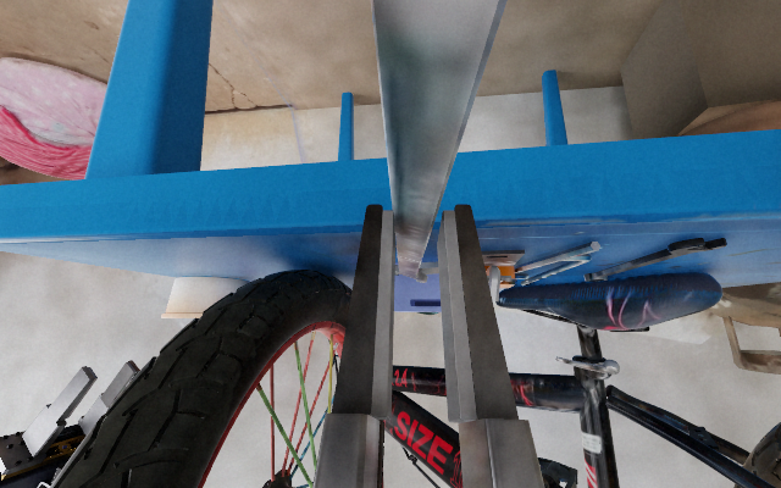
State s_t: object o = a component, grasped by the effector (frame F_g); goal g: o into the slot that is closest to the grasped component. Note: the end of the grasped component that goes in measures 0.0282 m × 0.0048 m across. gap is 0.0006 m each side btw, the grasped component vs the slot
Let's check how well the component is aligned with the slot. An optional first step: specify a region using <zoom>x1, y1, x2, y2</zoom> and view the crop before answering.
<zoom>340, 250, 470, 380</zoom>
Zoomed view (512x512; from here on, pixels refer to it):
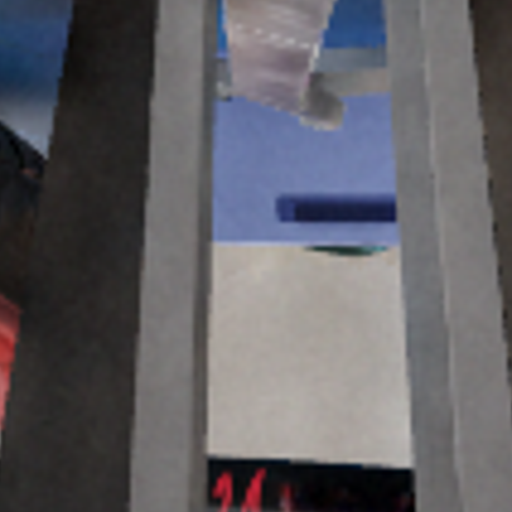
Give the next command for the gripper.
Tilt the component's rear end 8° left, pivoting on its leading end. Twist it 17° counterclockwise, as seen from its rear end. Shift the component 11.4 mm right and 18.2 mm down in the image. Then slide it straight in.
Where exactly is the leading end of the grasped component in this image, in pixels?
(266, 101)
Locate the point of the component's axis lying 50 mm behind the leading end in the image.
(271, 63)
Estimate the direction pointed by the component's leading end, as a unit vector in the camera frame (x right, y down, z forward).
[0.04, 0.22, 0.98]
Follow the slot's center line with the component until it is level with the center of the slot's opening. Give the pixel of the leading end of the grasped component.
(290, 127)
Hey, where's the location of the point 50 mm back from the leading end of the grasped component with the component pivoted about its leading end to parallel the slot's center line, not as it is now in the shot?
(227, 57)
